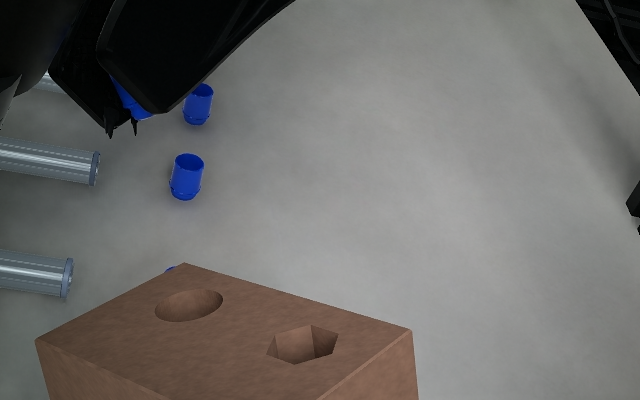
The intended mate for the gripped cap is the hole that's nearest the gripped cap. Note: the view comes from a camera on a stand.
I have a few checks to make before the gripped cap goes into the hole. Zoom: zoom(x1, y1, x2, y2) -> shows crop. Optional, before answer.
zoom(0, 0, 360, 360)
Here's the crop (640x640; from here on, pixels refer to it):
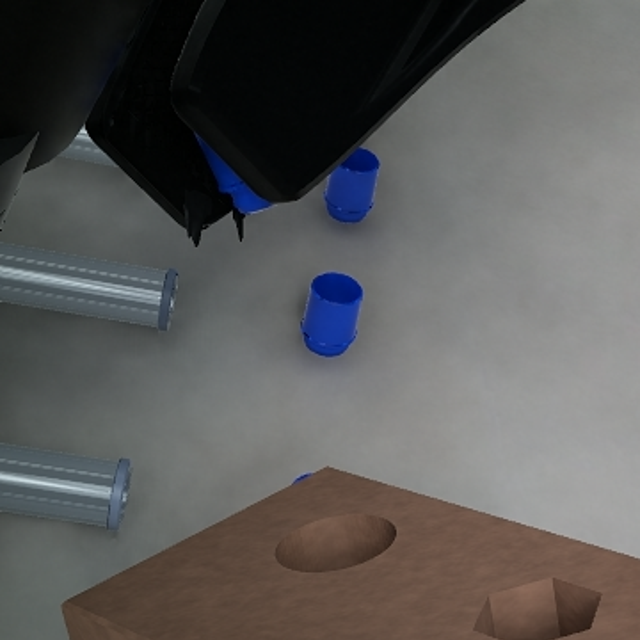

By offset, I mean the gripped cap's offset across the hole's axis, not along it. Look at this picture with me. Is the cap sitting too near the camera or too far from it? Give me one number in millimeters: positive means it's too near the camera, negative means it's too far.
-8.4 mm

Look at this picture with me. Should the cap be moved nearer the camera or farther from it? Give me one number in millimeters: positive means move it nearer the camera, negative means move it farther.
+8.4 mm

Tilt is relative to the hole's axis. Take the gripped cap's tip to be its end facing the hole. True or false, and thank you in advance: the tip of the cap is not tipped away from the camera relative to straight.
True

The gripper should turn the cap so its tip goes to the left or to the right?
So the tip goes to the left.

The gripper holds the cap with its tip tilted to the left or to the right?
The tip is tilted to the right.

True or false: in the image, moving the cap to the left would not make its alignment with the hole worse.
True

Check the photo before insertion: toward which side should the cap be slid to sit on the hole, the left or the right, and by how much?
The left, 0.9 mm

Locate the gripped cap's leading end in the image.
[275, 199]

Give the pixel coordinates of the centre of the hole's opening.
[335, 542]

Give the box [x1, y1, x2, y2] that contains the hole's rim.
[274, 514, 396, 572]

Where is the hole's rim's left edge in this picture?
[274, 555]

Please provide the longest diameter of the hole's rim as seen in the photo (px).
123 px

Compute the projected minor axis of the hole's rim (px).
53 px

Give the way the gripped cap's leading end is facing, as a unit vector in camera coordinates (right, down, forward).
[0.38, 0.87, 0.32]

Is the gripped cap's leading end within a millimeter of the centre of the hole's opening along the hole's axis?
no

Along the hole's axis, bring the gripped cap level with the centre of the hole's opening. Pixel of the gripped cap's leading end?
[337, 516]

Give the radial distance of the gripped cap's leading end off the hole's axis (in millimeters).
8.5 mm
